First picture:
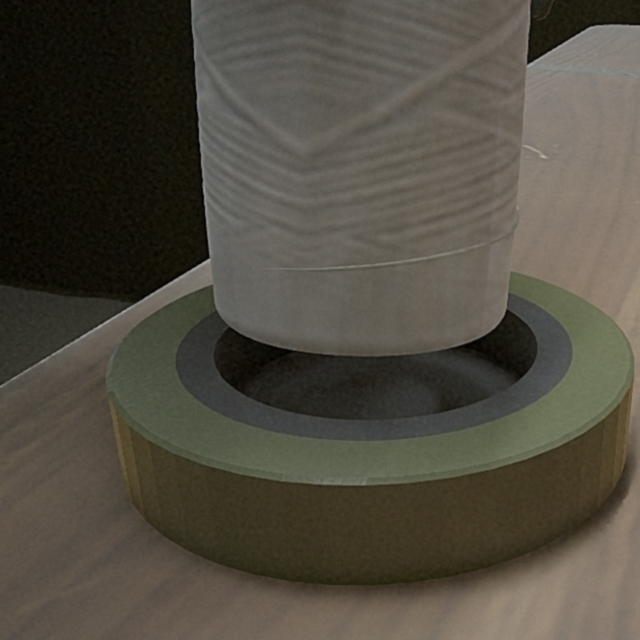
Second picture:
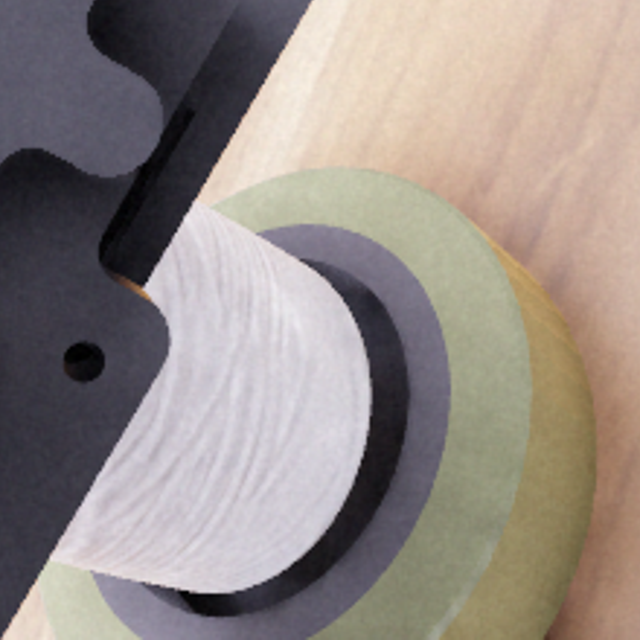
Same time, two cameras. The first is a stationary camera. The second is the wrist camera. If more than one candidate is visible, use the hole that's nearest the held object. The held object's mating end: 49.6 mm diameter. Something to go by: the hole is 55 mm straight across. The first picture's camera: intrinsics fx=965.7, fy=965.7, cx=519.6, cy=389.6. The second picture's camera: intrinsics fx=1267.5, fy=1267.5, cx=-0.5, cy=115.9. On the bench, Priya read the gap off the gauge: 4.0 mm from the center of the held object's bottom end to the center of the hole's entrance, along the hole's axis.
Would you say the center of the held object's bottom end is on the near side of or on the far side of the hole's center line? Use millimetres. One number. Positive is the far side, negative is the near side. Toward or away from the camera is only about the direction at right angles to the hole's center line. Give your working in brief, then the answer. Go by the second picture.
The second picture: leading end at x=238, y=420, hole at x=243, y=426
The first picture: leading end at x=364, y=318, hole at x=379, y=342
Let g be the gap along the axis, d the offset away from the second picture's camera, and s the offset downward in the second picture
s ≈ -0.3 mm
In the second picture it looks 0.9 mm out along the axis: 0.7 g + 0.71 d = 0.9
In the first picture it looks 4.1 mm out along the axis: 0.91 g - 0.24 d + 0.34 s = 4.1
Solving: g = 3.9 mm, d = -2.6 mm
Answer: -2.6
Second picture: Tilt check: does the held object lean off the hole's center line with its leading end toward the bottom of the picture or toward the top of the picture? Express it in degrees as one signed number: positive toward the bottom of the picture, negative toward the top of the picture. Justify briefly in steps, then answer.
Leading end at x=238, y=420
10 mm back along its center line: x=191, y=401
If it were straight, that would be at x=194, y=392
The difference has a component of 9.2 px toward the bottom of the picture
At about 7.17 px/mm, that's 9.2 / 7.17 = 1.3 mm
Its rear end leans asin(1.3 / 10) = 7° that way, so its leading end points toward the top of the picture
Answer: -7
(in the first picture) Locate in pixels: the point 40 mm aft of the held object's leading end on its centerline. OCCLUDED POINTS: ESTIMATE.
x=364, y=74
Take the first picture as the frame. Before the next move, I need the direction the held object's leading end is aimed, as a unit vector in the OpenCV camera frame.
[-0.06, 0.94, 0.34]
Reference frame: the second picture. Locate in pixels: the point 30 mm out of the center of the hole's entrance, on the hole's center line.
x=106, y=340
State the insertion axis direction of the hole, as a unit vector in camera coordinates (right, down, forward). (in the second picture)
[0.71, 0.51, 0.48]
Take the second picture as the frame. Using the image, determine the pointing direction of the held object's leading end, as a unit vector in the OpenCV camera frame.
[0.76, 0.39, 0.53]
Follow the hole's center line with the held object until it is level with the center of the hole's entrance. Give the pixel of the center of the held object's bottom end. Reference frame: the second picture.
x=255, y=431
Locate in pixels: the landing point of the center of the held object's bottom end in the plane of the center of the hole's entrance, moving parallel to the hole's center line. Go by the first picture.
x=365, y=339
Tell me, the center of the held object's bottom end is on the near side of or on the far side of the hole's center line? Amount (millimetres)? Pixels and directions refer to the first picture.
far side, 1.3 mm
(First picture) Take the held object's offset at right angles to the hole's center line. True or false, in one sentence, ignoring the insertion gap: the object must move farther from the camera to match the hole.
False, it must not move farther from the camera.
